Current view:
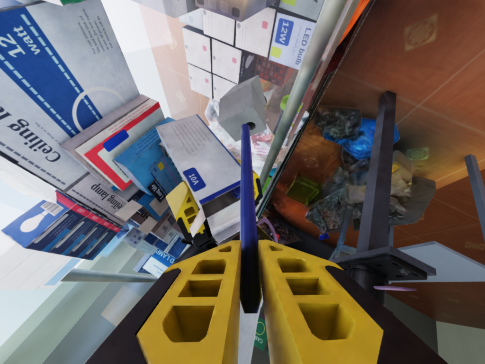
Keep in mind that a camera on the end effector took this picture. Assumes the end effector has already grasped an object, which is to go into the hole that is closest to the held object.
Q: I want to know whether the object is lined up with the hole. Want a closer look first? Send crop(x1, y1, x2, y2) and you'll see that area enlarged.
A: crop(200, 80, 300, 180)
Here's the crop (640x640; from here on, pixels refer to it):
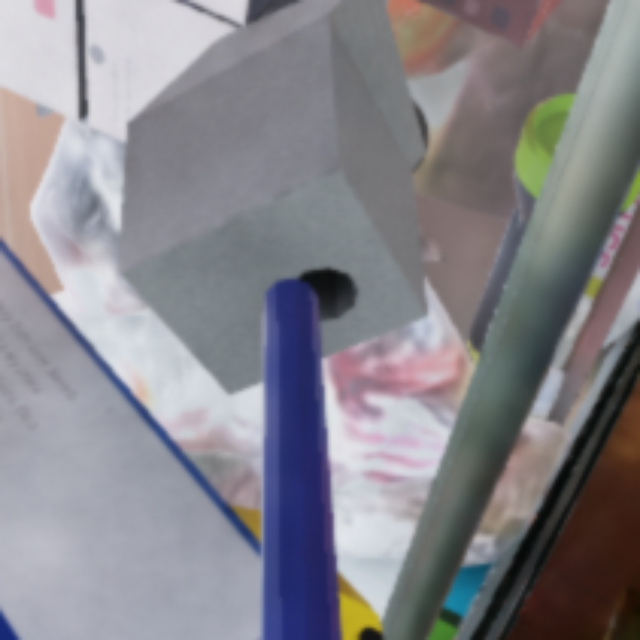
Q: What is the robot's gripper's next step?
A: Swing the object's tail end 9° away from the viewer, pivoting on its leading end. Shift the object 4.8 mm to the right and 10.4 mm away from the viewer. Then guide it straight in.
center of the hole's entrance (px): [322, 295]
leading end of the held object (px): [290, 301]
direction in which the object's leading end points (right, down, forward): [-0.01, -0.80, 0.60]
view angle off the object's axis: 36°
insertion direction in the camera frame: [-0.02, -0.88, 0.47]
